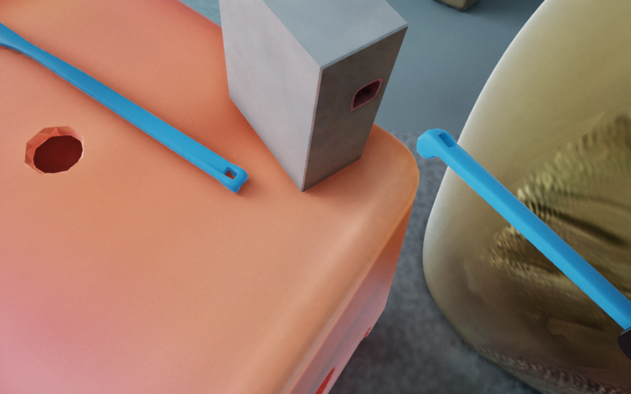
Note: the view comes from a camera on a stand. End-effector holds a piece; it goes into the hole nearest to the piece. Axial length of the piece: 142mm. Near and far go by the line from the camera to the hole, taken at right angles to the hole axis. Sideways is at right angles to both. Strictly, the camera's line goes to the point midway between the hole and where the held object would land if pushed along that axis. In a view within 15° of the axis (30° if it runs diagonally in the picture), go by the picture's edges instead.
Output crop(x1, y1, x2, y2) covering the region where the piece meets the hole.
crop(250, 0, 560, 310)
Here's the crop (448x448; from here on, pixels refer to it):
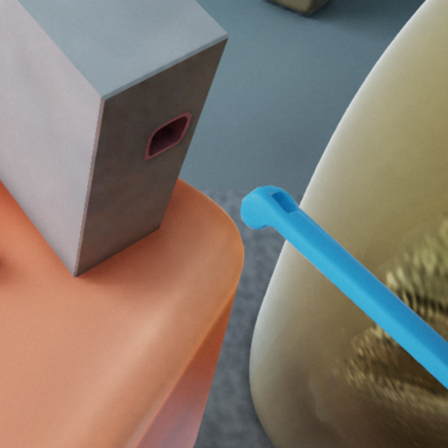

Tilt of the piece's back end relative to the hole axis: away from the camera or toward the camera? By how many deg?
toward, 7.2 deg

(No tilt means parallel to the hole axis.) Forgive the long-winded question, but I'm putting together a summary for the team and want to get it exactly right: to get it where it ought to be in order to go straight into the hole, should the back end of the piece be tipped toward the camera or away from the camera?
Away
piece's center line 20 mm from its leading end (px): (331, 273)
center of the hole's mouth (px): (167, 135)

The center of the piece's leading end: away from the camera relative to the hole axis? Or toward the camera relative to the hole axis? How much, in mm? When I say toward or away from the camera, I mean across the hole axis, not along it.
toward, 11 mm

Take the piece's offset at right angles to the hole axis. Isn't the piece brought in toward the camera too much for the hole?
Yes
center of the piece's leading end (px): (254, 195)
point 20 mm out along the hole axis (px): (229, 205)
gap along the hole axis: 25 mm
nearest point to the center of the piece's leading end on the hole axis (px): (244, 221)
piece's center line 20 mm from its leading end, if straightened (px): (330, 278)

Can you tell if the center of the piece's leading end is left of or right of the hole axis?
right

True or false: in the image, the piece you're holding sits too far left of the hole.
False
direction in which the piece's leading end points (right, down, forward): [-0.55, -0.72, 0.42]
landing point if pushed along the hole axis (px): (170, 103)
